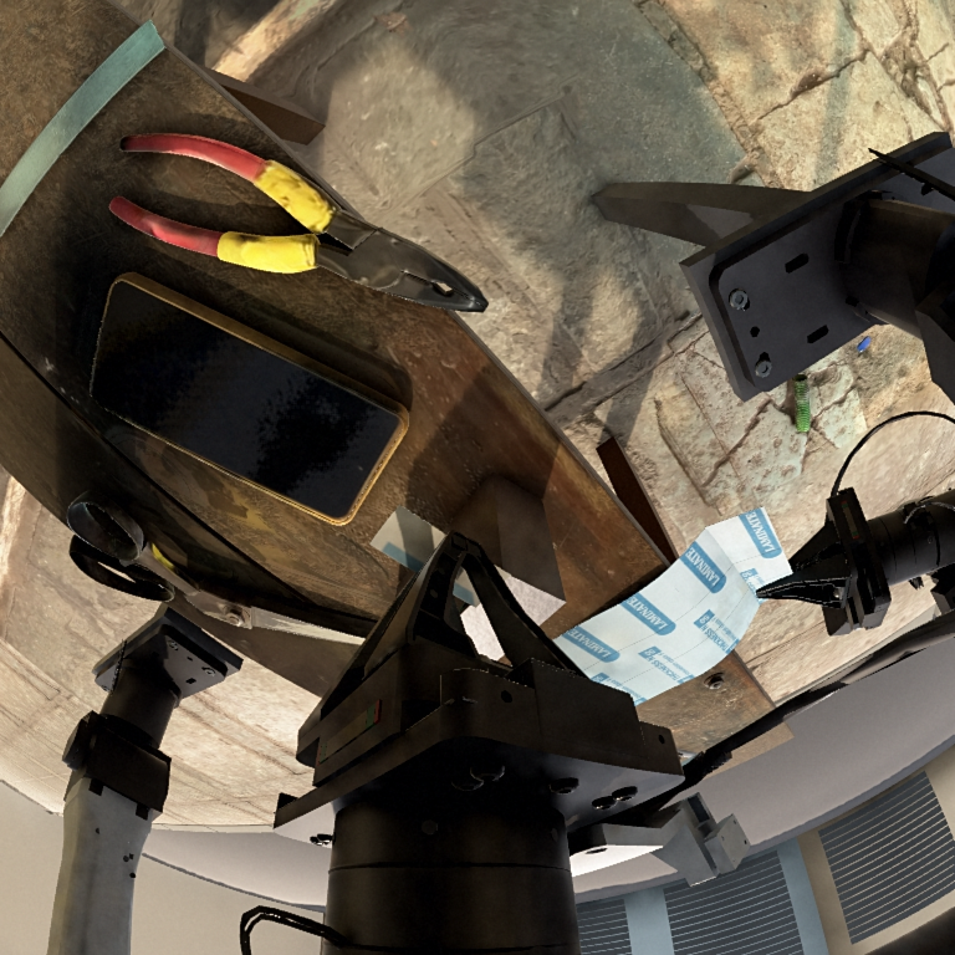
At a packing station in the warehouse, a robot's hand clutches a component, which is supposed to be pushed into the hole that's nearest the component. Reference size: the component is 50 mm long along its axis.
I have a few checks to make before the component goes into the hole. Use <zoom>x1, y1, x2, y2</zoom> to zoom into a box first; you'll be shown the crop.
<zoom>300, 450, 560, 710</zoom>
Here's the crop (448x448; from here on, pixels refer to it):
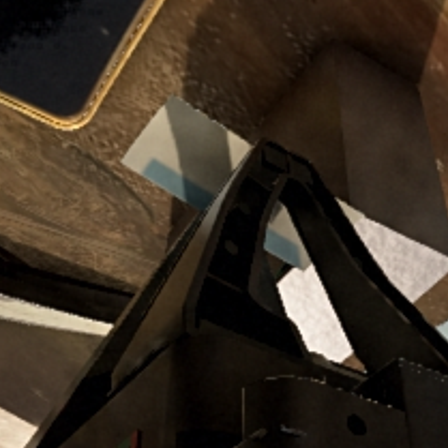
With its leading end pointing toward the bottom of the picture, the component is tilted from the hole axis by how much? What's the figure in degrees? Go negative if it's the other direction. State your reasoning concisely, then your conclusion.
Leading end at (333, 242)
50 mm back along its center line: (146, 127)
If it were straight, that would be at (138, 148)
The difference has a component of 23.2 px toward the top of the picture
At about 4.76 px/mm, that's 23.2 / 4.76 = 4.9 mm
Its back end leans asin(4.9 / 50) = 6° that way, so its leading end points toward the bottom of the picture
So: 6
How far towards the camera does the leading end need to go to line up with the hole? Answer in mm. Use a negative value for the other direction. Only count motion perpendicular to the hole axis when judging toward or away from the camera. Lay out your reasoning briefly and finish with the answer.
Leading end at (333, 242), hole at (303, 246)
Gap along the axis ≈ 1.0 mm
Pushed straight in, it lands at (337, 244)
Its miss has a component of 29.8 px nearer to the camera
Scale that way ≈ 1.9 px/mm
Offset = 29.8 / 1.9 = 15.7 mm
So: -15.7
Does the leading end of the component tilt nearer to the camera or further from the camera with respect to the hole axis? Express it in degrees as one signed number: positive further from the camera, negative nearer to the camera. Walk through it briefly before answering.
Leading end at (333, 242)
50 mm back along its center line: (146, 127)
If it were straight, that would be at (138, 148)
The difference has a component of 4.2 px further from the camera
At about 1.04 px/mm, that's 4.2 / 1.04 = 4.0 mm
Its back end leans asin(4.0 / 50) = 5° that way, so its leading end points nearer to the camera
So: -5
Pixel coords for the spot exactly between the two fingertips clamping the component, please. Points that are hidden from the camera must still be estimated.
(258, 194)
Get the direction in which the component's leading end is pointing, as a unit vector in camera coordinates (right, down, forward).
[0.80, 0.55, 0.24]
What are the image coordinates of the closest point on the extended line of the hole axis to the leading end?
(300, 244)
